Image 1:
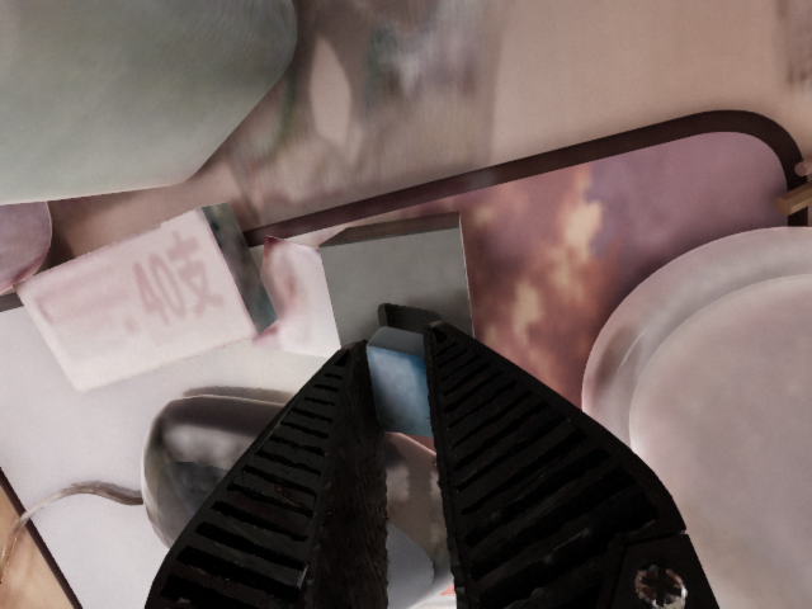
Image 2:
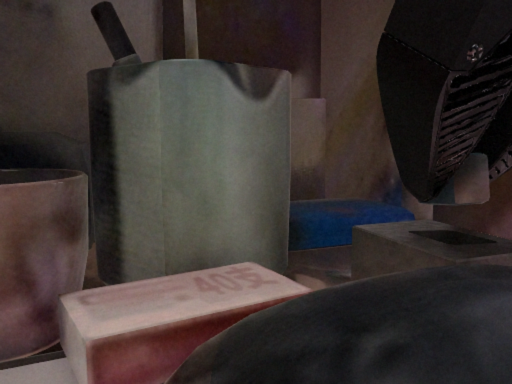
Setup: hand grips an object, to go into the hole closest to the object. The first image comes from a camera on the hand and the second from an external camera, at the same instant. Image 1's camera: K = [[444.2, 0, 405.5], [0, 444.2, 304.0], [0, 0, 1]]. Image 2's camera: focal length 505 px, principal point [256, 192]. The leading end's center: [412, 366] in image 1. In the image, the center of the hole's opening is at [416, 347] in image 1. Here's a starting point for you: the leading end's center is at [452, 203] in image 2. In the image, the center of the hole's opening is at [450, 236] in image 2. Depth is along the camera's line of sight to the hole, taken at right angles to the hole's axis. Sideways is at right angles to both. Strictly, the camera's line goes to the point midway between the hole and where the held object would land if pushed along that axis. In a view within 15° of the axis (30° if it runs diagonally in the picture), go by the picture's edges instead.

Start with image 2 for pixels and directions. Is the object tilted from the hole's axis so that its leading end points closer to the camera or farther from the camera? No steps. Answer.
Closer

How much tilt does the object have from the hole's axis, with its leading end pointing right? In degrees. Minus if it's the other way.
5

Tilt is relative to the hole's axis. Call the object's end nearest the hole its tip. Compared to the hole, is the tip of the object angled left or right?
Right.
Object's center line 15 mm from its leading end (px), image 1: [402, 391]
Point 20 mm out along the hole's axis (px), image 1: [408, 385]
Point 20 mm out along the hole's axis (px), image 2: [453, 175]
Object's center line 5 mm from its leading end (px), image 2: [451, 188]
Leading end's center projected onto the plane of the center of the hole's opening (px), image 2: [450, 236]
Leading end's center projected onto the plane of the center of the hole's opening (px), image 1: [416, 347]
